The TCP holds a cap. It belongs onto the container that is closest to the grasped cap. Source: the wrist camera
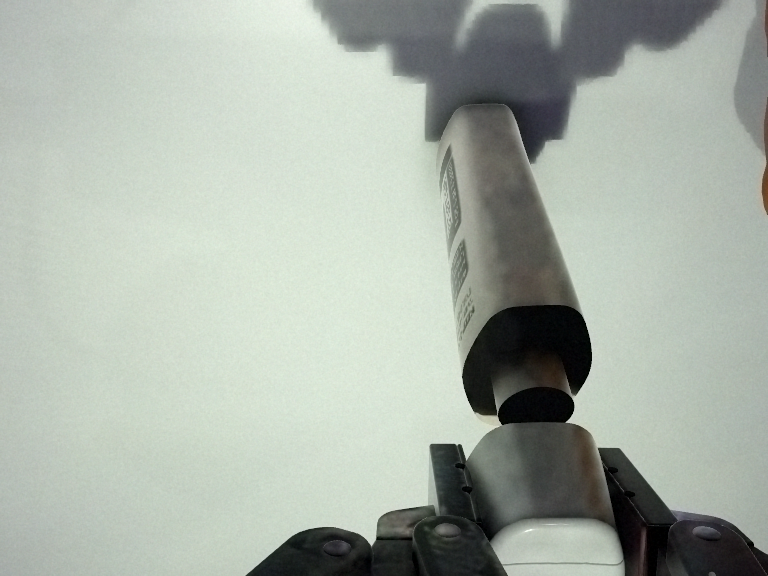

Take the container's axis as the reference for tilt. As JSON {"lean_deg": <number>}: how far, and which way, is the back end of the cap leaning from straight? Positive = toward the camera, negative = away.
{"lean_deg": 5}
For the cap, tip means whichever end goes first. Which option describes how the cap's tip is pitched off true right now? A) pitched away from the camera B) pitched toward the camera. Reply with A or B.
A
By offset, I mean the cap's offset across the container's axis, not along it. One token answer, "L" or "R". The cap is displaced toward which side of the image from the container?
L
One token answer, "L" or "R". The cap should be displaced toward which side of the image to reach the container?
R
